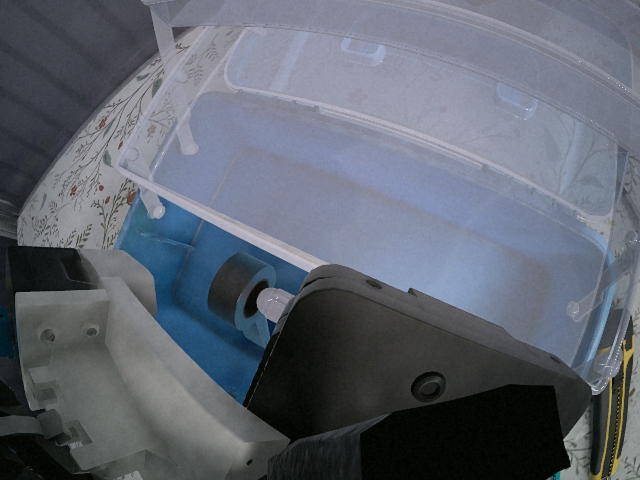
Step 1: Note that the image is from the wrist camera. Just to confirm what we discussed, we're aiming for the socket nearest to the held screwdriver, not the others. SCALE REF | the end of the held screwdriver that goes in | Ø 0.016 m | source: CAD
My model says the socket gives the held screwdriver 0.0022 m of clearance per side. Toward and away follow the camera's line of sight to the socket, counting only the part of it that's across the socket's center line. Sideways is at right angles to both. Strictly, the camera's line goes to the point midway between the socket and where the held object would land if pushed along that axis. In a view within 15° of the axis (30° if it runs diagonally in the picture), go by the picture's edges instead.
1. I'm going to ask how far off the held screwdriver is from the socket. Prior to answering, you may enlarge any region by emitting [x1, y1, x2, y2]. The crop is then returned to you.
[190, 230, 290, 330]
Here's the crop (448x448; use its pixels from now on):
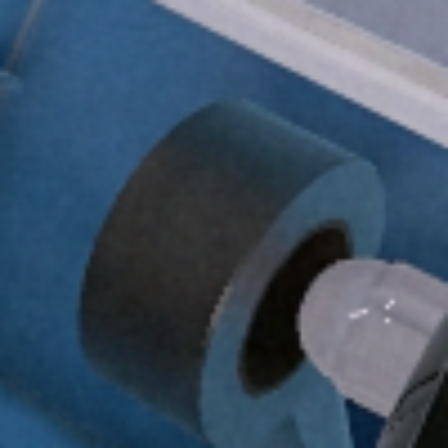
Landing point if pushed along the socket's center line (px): [295, 287]
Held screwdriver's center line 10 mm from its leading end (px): [387, 335]
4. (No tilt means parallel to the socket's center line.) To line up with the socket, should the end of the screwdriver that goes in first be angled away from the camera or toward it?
away
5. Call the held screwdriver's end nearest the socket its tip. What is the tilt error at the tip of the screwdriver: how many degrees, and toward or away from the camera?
10° toward the camera
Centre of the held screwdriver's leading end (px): [308, 294]
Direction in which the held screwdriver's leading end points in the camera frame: [-0.90, -0.42, 0.11]
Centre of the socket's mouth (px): [298, 308]
